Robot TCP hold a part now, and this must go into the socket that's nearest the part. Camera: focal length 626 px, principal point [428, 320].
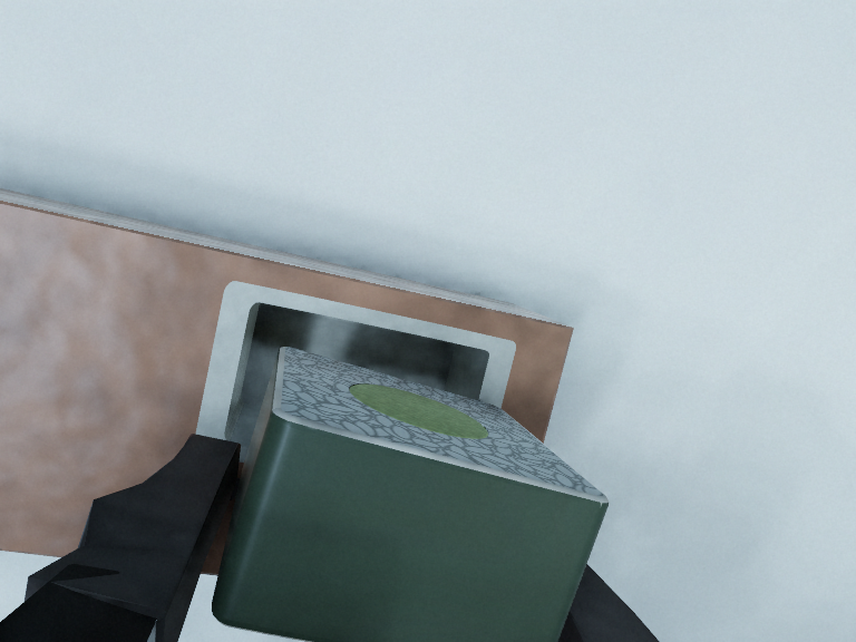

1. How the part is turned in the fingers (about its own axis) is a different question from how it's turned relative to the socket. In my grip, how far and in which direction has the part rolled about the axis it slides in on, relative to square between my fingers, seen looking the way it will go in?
2° clockwise
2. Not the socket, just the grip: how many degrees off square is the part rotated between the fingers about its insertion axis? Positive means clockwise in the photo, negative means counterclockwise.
2°
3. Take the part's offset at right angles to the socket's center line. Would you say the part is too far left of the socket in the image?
No
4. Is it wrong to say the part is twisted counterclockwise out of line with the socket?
Yes
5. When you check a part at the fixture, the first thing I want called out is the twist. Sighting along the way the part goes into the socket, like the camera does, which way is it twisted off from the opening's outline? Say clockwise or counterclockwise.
clockwise
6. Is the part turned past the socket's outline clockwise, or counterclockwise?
clockwise
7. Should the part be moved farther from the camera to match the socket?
No
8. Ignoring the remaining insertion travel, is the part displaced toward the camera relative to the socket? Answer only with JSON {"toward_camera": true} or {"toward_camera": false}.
{"toward_camera": false}
